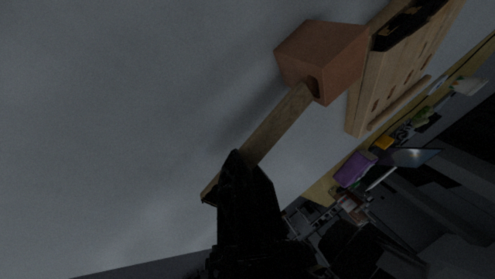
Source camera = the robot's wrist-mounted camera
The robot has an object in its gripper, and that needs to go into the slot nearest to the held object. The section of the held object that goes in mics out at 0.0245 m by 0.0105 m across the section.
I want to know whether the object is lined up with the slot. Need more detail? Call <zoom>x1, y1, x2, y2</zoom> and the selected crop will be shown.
<zoom>230, 40, 350, 160</zoom>
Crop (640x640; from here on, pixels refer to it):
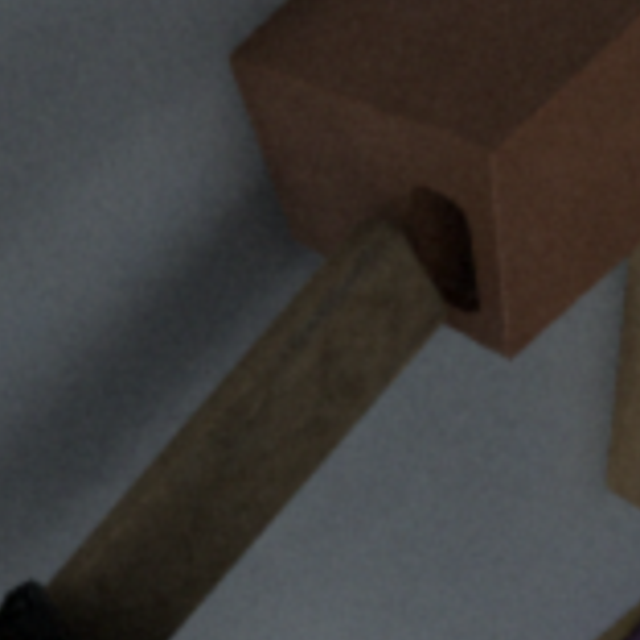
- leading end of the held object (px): (406, 267)
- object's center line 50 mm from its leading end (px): (220, 483)
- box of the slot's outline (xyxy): [410, 186, 479, 313]
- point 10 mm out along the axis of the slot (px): (398, 296)
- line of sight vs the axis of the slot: 64°
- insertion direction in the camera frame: [0.74, -0.67, -0.06]
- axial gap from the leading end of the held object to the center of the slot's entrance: 1.2 mm
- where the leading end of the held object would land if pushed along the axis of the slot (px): (411, 262)
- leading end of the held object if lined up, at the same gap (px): (439, 258)

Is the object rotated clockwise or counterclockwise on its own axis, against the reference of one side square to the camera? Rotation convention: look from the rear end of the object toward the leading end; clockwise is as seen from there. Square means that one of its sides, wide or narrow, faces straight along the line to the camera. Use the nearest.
clockwise

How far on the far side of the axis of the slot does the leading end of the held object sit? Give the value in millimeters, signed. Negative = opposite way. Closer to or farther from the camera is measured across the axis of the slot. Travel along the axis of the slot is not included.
10.8

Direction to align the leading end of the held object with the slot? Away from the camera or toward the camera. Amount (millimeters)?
toward, 10.8 mm

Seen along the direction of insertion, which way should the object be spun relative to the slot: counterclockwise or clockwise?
It should be spun clockwise.

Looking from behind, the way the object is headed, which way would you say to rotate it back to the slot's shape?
Clockwise.

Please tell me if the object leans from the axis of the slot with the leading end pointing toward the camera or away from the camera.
away

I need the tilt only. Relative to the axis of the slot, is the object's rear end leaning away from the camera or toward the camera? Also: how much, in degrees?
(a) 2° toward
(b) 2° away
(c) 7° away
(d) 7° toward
a

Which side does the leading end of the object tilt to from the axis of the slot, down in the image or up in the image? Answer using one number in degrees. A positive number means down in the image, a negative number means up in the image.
-7

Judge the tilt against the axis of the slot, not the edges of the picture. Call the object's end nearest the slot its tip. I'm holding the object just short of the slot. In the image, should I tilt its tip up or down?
Down
